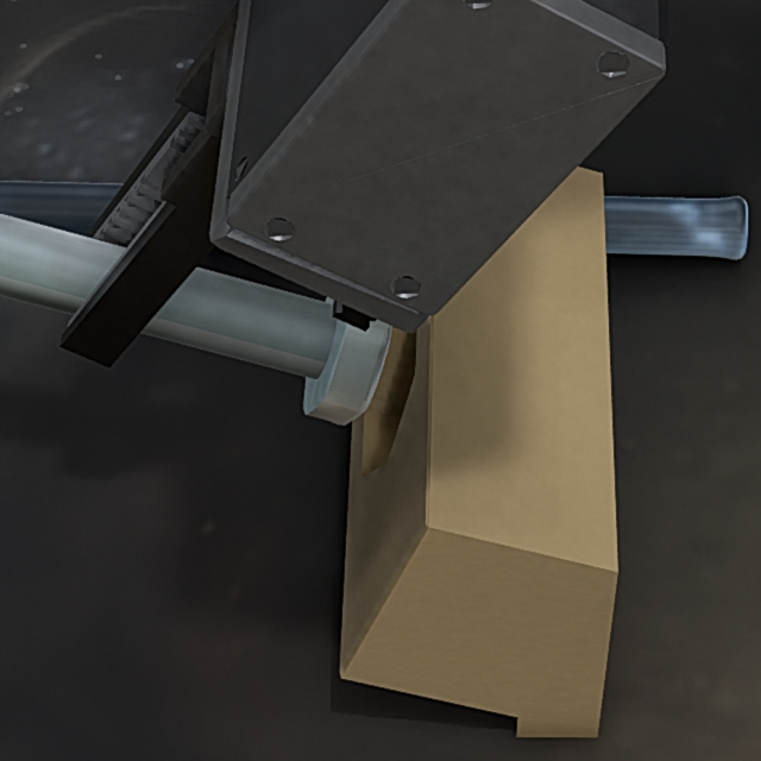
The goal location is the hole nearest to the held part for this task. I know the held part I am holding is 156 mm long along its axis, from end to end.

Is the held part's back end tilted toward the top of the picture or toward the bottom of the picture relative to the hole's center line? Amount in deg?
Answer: Up, 0.9 degrees
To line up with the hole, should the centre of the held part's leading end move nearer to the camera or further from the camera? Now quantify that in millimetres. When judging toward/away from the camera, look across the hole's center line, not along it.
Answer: Nearer, 5.8 mm
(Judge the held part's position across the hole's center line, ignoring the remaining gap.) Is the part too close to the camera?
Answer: No.
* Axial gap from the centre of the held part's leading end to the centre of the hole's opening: 3.7 mm
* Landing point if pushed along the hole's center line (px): (391, 359)
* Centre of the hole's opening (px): (389, 391)
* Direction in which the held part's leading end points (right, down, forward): [0.94, 0.25, 0.22]
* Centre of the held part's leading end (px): (375, 355)
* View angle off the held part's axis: 77.7 degrees
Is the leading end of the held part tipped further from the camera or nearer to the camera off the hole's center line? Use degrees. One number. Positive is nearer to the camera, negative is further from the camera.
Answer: 0.3
